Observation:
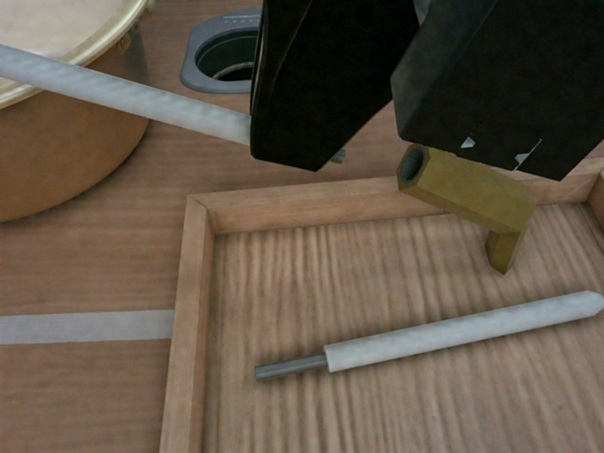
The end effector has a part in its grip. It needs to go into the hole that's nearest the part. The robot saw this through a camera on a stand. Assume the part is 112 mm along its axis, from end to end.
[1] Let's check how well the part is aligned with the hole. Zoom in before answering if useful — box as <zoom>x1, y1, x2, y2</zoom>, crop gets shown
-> <zoom>290, 90, 440, 240</zoom>
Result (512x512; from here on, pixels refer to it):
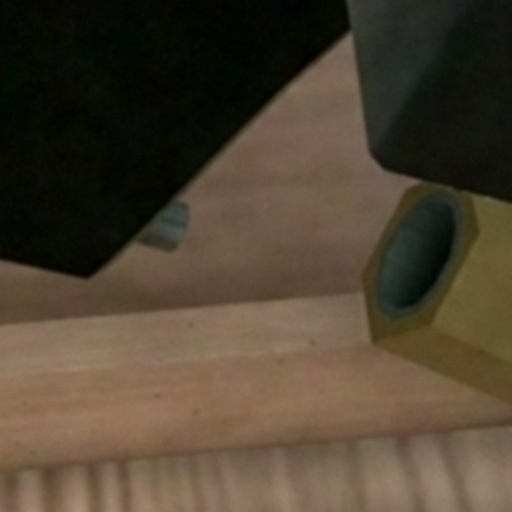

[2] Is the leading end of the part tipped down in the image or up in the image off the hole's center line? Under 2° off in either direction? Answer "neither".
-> up

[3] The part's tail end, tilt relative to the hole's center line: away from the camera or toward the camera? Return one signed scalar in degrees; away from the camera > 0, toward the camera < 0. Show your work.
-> Leading end at (180, 228)
10 mm back along its center line: (73, 197)
If it were straight, that would be at (81, 185)
The difference has a component of 4.3 px away from the camera
At about 3.89 px/mm, that's 4.3 / 3.89 = 1.1 mm
Its tail end leans asin(1.1 / 10) = 6° that way, so its leading end points toward the camera
So: 6

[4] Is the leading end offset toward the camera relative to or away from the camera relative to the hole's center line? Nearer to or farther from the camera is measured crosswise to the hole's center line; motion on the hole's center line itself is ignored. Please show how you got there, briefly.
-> Leading end at (180, 228), hole at (417, 254)
Gap along the axis ≈ 17.7 mm
Pushed straight in, it lands at (345, 299)
Its miss has a component of 46.3 px away from the camera
Scale that way ≈ 5.48 px/mm
Offset = 46.3 / 5.48 = 8.4 mm
So: away

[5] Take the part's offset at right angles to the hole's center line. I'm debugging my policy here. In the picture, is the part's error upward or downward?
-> Downward

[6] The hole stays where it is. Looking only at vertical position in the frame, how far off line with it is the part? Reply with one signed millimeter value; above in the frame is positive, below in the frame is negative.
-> -6.1 mm

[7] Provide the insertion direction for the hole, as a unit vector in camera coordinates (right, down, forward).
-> [0.87, 0.32, 0.37]

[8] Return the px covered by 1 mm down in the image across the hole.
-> 11.8

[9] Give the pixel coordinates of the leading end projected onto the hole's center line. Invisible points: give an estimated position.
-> (246, 177)

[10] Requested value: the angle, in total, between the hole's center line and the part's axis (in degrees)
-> 10°
